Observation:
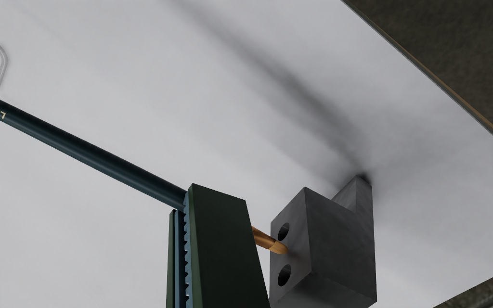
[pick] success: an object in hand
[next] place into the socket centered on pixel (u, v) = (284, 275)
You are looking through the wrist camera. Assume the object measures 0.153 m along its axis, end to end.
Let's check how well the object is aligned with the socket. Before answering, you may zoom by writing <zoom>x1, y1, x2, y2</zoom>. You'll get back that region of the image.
<zoom>210, 198, 320, 308</zoom>
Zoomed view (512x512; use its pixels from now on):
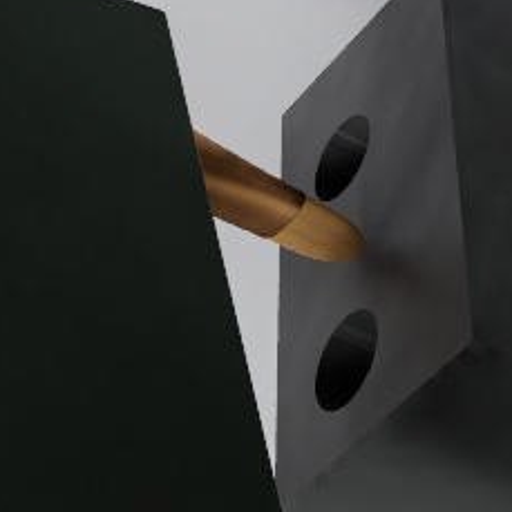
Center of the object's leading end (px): [361, 254]
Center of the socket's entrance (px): [345, 359]
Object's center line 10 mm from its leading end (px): [271, 209]
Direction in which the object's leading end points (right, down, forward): [0.84, 0.47, 0.28]
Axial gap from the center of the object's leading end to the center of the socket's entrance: 0.3 mm
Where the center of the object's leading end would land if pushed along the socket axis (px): [364, 255]
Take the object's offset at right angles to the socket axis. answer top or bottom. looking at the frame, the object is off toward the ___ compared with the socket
top
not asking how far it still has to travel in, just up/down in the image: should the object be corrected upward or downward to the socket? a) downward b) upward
a
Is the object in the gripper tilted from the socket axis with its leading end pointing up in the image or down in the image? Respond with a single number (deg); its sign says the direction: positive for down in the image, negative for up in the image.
+0.9
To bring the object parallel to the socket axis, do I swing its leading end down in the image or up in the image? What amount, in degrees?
0.9 degrees up
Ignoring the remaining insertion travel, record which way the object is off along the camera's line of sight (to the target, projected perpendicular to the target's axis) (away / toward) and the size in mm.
Away, 4.4 mm
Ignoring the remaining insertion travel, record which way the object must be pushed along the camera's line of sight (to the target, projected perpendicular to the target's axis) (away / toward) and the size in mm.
Toward, 4.4 mm
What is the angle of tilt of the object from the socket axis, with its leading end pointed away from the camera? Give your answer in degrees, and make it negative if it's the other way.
+2.0
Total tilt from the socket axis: 2.2 degrees
